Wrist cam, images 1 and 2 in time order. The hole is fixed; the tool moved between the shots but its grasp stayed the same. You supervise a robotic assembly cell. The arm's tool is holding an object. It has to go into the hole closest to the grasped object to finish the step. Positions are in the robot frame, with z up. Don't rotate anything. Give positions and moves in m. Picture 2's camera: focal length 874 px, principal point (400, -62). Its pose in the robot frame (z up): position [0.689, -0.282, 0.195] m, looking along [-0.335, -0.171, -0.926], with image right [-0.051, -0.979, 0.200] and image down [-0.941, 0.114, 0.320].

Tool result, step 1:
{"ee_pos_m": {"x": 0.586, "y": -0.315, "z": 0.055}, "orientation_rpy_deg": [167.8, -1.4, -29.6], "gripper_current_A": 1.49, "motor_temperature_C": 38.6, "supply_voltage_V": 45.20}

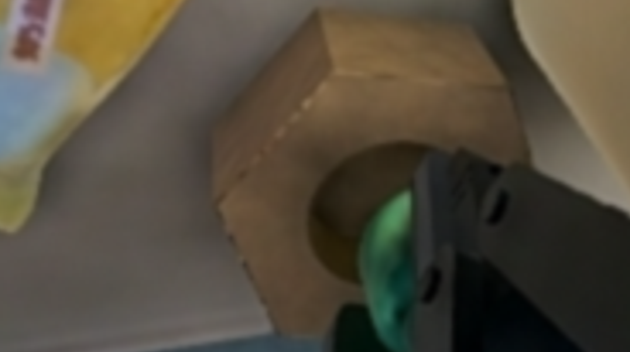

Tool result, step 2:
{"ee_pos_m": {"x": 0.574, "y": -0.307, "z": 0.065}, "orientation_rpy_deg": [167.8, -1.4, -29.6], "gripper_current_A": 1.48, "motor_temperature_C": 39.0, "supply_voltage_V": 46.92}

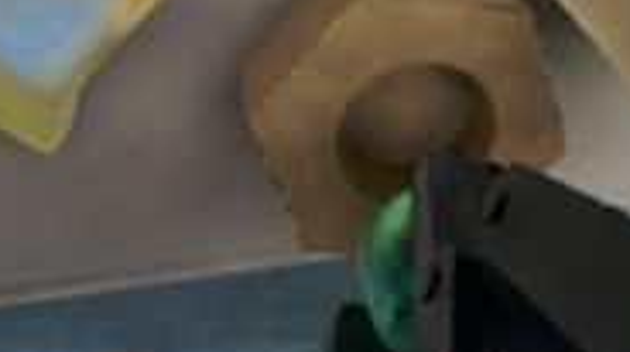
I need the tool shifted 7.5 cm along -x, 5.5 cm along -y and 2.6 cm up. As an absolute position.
{"x": 0.499, "y": -0.362, "z": 0.091}
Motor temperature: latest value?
39.0 C
